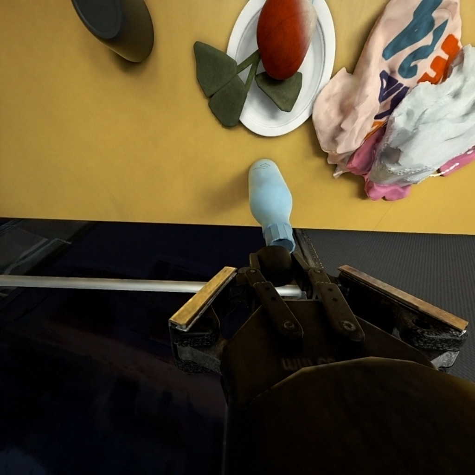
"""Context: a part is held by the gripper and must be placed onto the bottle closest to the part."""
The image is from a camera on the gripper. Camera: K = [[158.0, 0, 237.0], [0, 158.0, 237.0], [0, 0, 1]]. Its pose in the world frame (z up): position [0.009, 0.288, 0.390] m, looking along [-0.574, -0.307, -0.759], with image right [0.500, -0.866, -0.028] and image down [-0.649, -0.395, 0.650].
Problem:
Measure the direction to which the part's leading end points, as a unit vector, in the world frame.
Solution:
[0.06, 0.04, -1.00]
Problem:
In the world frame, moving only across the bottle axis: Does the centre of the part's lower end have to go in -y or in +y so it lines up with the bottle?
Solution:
-y
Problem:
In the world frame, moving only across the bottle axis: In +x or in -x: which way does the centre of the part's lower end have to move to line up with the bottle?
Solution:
+x
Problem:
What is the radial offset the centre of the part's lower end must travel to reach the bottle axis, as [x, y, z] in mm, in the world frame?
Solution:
[7.0, -9.6, 0.0]
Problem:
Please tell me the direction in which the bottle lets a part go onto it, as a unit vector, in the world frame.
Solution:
[0.00, 0.00, -1.00]
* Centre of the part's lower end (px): [272, 256]
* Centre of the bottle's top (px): [281, 247]
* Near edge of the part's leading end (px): [269, 245]
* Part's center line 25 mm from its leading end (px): [275, 276]
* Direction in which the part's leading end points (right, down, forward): [0.02, -0.70, 0.71]
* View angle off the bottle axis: 46°
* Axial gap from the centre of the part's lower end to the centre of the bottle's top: 13.0 mm
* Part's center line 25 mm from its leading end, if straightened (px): [275, 275]
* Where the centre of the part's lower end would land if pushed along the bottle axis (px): [270, 248]
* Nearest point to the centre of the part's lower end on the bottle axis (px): [283, 256]
